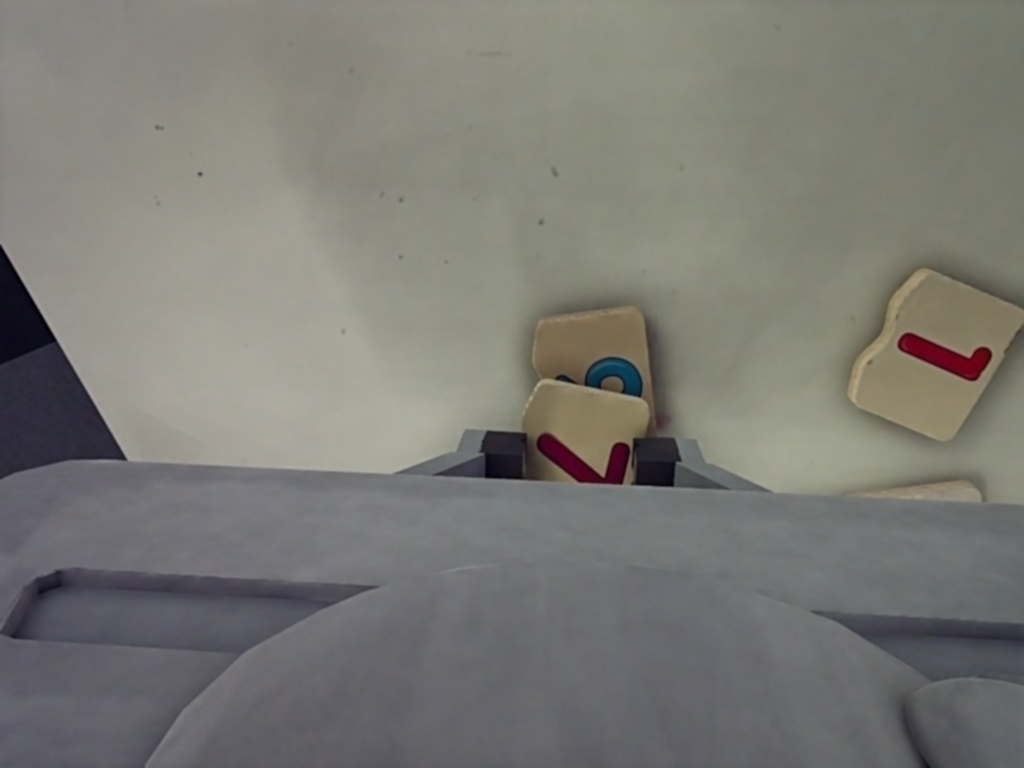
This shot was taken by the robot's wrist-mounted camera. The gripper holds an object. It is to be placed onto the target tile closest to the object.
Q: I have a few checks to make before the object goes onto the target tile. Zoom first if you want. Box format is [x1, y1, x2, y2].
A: [410, 290, 780, 660]
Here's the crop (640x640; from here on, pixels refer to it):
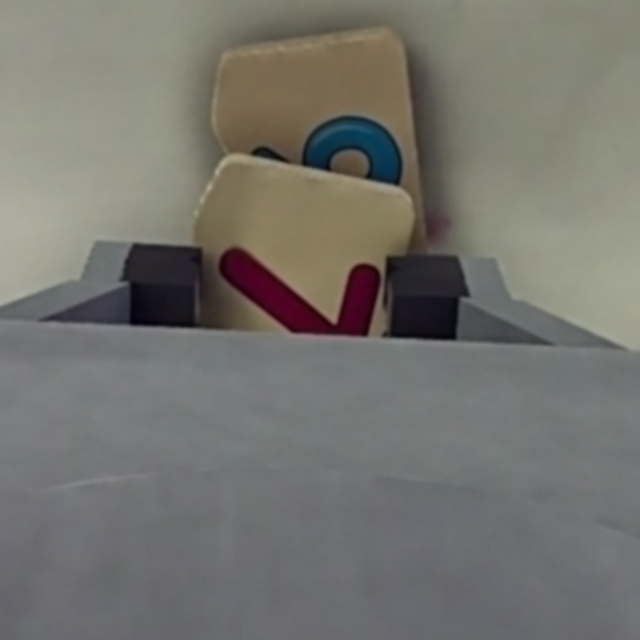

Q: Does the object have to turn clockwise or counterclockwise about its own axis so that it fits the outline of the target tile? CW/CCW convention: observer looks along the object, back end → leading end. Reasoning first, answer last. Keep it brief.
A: Across its leading end, its midline runs from x=183, y=271 to x=386, y=314
Matched to the target tile, that would run from x=182, y=305 to x=387, y=280
So it's rolled about 20° clockwise
=> Counterclockwise

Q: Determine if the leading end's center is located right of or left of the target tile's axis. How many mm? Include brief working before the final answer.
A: Leading end at x=284, y=293, target tile at x=318, y=166
Gap along the axis ≈ 14.9 mm
Pushed straight on, it lands at x=286, y=252
Its miss has a component of 29.6 px left
Scale that way ≈ 6.94 px/mm
Offset = 29.6 / 6.94 = 4.3 mm
=> 4.3 mm left

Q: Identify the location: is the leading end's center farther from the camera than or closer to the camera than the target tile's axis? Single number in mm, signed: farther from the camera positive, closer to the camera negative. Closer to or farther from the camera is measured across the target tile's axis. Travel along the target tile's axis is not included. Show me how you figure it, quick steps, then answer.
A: Leading end at x=284, y=293, target tile at x=318, y=166
Gap along the axis ≈ 14.9 mm
Pushed straight on, it lands at x=286, y=252
Its miss has a component of 87.0 px farther from the camera
Scale that way ≈ 6.5 px/mm
Offset = 87.0 / 6.5 = 13.4 mm
=> 13.4

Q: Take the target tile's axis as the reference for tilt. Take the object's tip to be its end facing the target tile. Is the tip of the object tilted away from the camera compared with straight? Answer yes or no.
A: yes

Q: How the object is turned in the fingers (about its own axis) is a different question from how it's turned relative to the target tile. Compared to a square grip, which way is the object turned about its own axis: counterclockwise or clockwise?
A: Clockwise

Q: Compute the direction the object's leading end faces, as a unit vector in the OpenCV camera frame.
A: [0.08, -0.20, 0.98]
